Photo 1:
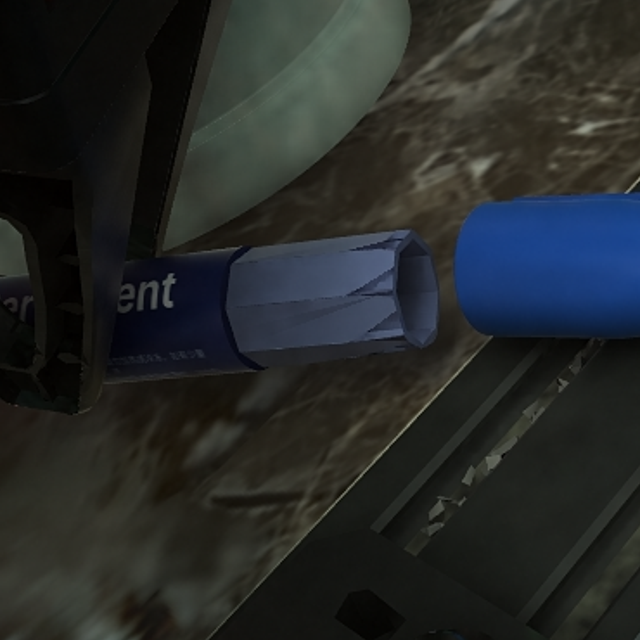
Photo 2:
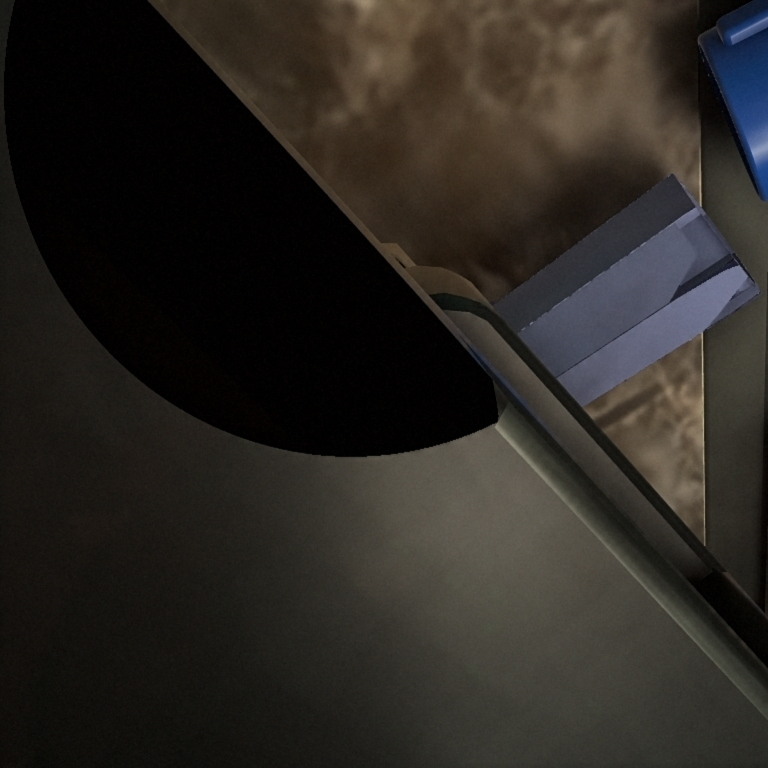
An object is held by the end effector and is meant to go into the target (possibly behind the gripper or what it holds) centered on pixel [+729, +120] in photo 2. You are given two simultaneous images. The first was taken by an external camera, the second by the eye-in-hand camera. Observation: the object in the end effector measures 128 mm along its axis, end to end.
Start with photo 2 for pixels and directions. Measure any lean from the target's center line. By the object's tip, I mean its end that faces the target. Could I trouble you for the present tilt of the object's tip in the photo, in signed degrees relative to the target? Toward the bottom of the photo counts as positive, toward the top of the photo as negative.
-13°

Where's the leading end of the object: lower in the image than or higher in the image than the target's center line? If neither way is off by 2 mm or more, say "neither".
lower

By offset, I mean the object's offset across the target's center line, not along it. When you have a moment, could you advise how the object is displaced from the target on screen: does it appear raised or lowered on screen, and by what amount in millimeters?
Lowered, 11.5 mm
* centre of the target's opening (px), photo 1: (489, 269)
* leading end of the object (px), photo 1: (418, 290)
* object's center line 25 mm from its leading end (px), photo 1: (271, 306)
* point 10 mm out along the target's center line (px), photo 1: (436, 269)
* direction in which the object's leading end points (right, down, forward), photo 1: [0.95, -0.09, -0.31]
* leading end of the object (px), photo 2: (718, 232)
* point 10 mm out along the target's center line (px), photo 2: (646, 160)
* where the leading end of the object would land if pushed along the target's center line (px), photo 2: (766, 212)
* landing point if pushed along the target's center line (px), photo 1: (449, 290)

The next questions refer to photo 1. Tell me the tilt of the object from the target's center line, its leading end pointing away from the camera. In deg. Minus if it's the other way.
12

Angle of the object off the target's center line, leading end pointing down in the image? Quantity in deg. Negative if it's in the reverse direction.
-6

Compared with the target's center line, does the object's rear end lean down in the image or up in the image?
down
